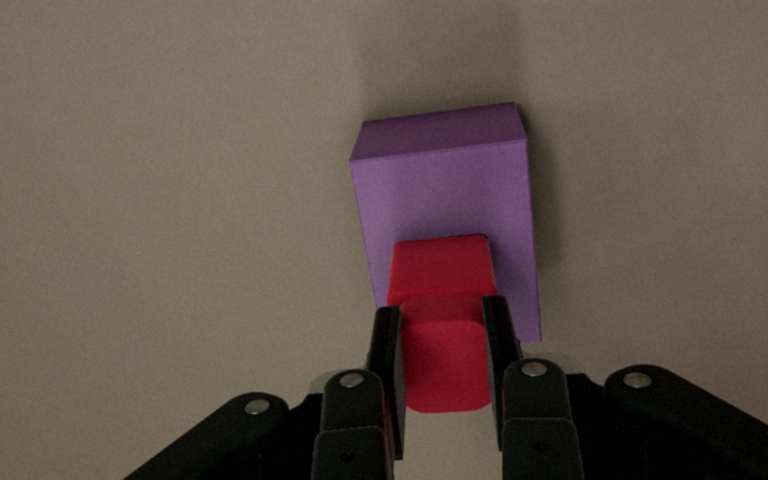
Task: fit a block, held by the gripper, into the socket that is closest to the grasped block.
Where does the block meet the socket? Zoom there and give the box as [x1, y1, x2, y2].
[320, 100, 620, 400]
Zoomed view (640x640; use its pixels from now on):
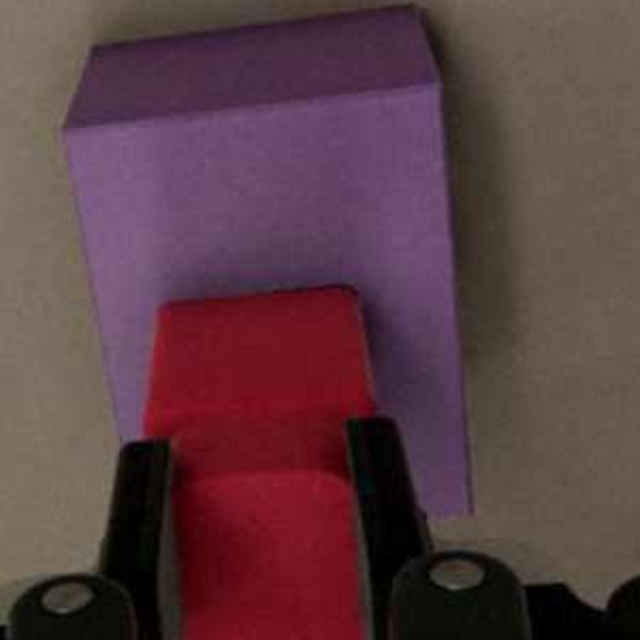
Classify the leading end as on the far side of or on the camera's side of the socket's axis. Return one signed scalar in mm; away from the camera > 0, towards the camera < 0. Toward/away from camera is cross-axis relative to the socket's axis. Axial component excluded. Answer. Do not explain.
-1.6
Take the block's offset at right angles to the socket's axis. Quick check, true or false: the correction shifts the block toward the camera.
False
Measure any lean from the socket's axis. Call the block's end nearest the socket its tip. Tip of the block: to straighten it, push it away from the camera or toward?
Toward
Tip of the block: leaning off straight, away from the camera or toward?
Away
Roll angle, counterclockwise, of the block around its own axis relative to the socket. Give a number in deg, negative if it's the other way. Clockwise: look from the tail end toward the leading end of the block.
-2
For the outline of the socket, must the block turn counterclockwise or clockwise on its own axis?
counterclockwise
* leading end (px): (262, 387)
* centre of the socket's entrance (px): (266, 384)
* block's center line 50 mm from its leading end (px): (267, 551)
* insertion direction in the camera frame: [0.08, -0.43, 0.90]
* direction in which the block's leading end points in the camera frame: [0.07, -0.35, 0.94]
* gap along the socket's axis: 3.8 mm
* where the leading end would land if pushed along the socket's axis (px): (262, 375)
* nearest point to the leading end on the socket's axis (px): (266, 396)
